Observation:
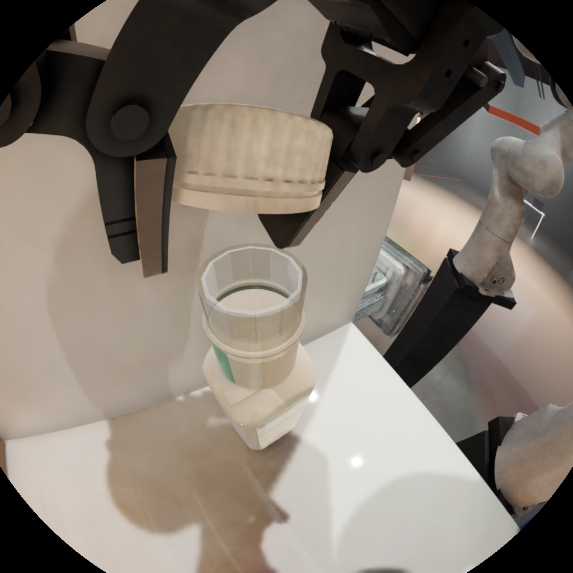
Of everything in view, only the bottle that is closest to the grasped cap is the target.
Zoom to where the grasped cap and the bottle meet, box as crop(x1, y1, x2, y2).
crop(90, 40, 430, 380)
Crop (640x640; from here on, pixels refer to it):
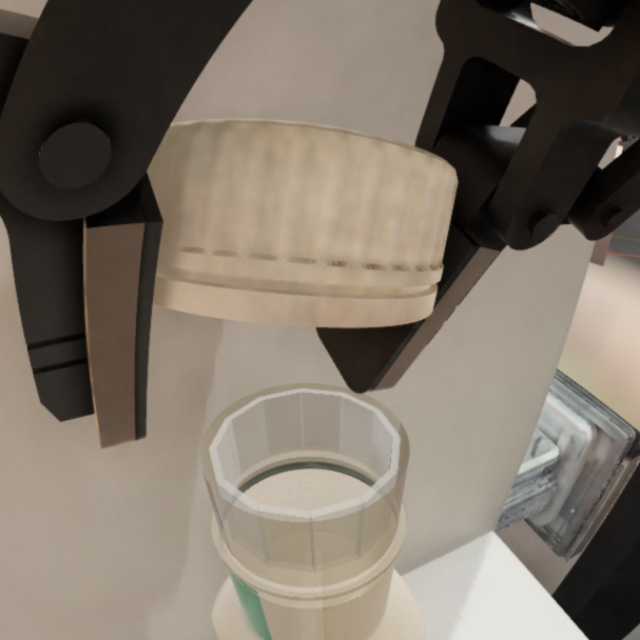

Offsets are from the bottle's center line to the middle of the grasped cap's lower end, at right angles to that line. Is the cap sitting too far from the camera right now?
No

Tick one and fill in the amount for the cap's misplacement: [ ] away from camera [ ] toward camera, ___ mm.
Toward camera, 3 mm

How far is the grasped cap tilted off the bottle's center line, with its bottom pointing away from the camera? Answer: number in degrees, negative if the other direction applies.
-7

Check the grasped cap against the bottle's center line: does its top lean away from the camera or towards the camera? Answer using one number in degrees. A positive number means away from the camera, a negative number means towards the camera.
+7

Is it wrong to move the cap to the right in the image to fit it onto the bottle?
No

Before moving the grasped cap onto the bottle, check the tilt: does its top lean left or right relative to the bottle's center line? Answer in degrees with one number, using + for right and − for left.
+7

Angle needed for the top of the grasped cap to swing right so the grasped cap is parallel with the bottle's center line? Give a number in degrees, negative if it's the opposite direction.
-7
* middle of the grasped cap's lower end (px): (282, 280)
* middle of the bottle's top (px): (304, 442)
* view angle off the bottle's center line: 49°
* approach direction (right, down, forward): [-0.07, 0.73, 0.69]
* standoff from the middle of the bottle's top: 32 mm
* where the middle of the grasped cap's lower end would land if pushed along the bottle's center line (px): (291, 454)
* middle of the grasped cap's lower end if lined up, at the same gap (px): (300, 272)
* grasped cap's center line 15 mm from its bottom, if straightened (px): (281, 172)
